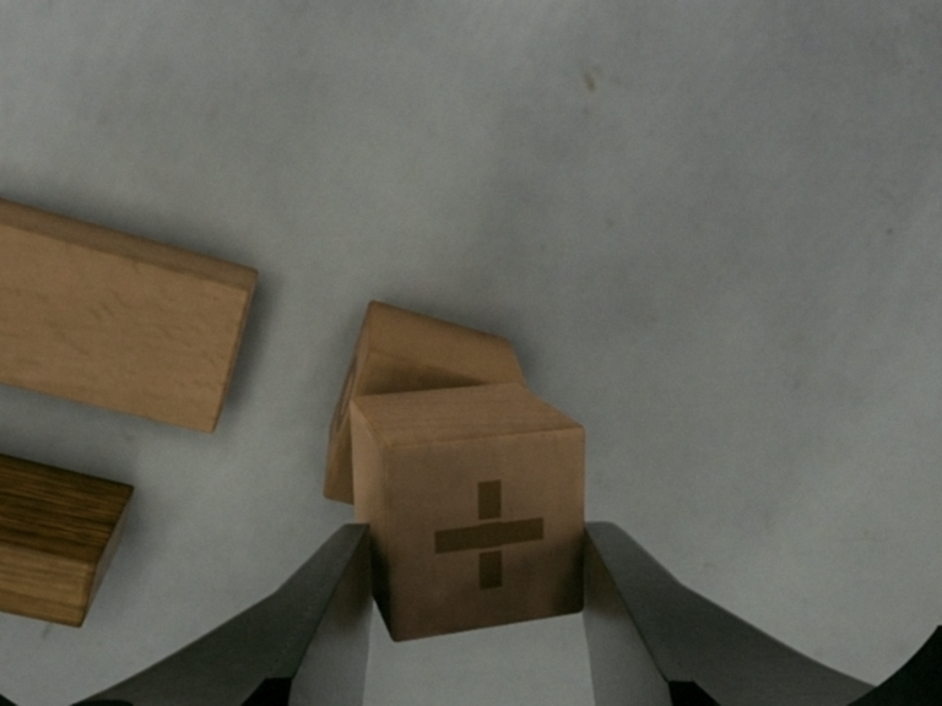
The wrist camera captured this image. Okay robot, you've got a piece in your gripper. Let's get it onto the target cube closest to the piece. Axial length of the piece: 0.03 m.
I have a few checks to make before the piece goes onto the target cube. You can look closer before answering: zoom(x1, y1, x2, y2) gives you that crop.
zoom(200, 256, 650, 706)
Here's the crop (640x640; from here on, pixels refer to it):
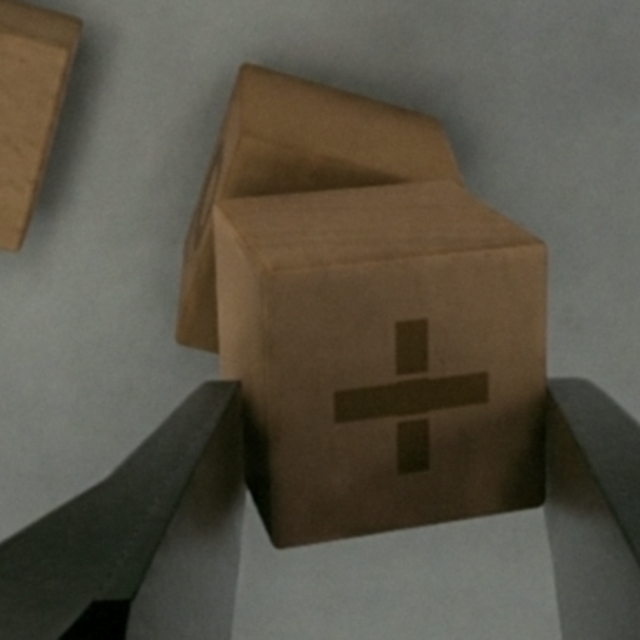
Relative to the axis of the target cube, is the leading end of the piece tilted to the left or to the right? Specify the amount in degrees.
12° left
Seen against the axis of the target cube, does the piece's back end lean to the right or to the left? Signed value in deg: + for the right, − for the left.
12
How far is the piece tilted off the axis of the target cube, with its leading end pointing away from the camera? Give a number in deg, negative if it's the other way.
8
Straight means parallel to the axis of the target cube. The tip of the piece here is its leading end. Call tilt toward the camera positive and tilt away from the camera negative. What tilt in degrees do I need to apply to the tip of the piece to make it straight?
+8°
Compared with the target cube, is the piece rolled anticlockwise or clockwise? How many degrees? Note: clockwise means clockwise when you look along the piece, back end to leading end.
18° anticlockwise
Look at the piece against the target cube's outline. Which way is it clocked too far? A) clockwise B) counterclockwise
B
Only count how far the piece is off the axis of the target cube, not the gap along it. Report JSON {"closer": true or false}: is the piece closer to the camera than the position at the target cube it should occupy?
{"closer": false}
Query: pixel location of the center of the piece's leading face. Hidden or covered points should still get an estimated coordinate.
[338, 306]
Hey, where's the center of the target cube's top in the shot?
[321, 273]
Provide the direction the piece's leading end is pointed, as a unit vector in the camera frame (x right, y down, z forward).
[-0.29, -0.19, 0.94]
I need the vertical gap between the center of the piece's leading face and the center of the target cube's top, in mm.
5.3
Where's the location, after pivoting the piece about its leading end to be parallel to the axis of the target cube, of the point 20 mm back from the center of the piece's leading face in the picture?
[350, 393]
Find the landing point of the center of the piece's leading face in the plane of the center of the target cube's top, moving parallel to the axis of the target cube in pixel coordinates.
[335, 286]
